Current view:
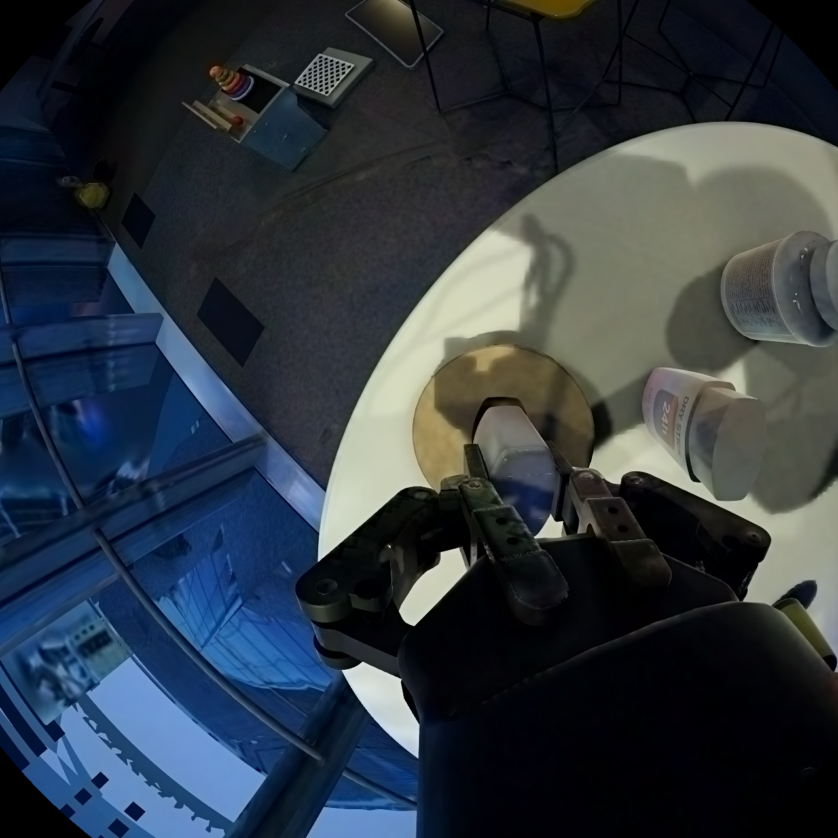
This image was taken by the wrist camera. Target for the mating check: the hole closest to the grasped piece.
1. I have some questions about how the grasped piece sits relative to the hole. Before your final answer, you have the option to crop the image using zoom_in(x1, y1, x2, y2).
zoom_in(430, 360, 600, 530)
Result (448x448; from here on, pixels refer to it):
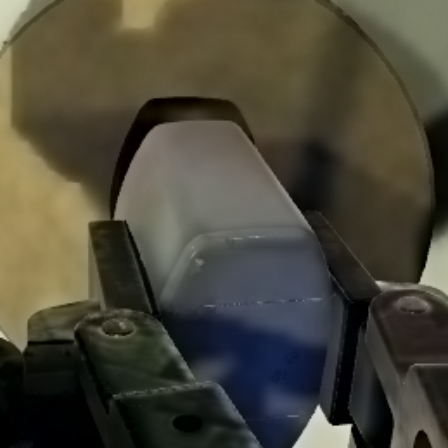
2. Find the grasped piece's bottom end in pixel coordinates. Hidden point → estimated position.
[189, 232]
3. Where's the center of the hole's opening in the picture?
[188, 211]
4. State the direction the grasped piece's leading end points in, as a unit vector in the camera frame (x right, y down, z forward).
[0.01, -0.41, 0.91]
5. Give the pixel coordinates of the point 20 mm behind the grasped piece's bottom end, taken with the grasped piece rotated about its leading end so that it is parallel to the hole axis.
[178, 269]
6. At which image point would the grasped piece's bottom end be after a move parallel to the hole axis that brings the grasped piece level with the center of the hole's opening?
[199, 199]
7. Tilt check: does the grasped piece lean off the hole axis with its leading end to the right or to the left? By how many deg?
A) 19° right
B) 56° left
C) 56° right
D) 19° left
D
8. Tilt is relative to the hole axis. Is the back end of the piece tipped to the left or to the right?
right
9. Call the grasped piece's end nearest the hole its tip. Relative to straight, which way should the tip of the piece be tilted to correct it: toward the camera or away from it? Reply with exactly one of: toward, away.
away
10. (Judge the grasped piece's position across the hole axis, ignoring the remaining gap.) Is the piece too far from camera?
No
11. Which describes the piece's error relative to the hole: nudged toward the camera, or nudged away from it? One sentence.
It's nudged toward the camera.
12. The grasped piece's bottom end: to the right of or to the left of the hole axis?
right
